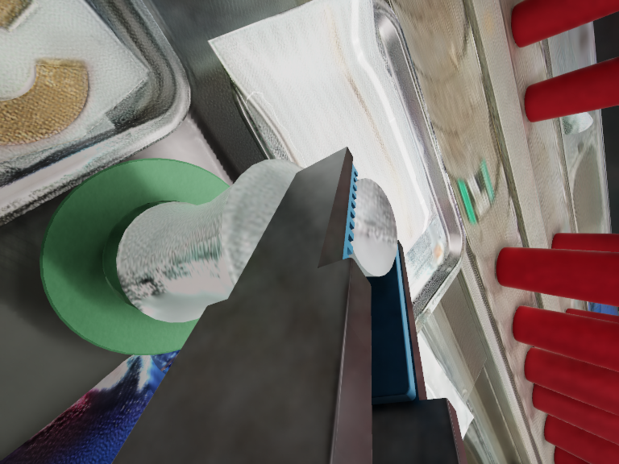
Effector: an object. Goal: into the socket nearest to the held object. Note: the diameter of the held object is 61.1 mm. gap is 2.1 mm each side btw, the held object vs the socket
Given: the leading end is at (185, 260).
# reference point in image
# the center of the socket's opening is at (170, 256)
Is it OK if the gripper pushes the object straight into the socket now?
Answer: Not yet. Tilt the object's rear end 12° left and 10° down in the image, pivoting on its leading end. Then guide it straight in.
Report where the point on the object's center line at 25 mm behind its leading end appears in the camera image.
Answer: (210, 255)
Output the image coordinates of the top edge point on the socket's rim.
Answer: (169, 200)
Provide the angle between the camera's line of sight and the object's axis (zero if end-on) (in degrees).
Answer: 26
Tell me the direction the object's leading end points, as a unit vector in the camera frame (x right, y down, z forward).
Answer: [-0.74, 0.15, 0.65]
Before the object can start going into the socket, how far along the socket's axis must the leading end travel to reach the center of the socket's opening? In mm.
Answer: Hard to tell when looking along the axis: probably 20 to 40 mm. A side view would help.
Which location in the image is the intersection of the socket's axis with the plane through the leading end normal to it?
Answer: (182, 262)
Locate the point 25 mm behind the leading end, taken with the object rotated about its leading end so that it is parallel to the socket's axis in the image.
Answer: (199, 266)
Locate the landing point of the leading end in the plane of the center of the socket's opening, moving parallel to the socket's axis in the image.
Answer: (173, 255)
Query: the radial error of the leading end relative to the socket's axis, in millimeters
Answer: 1.6
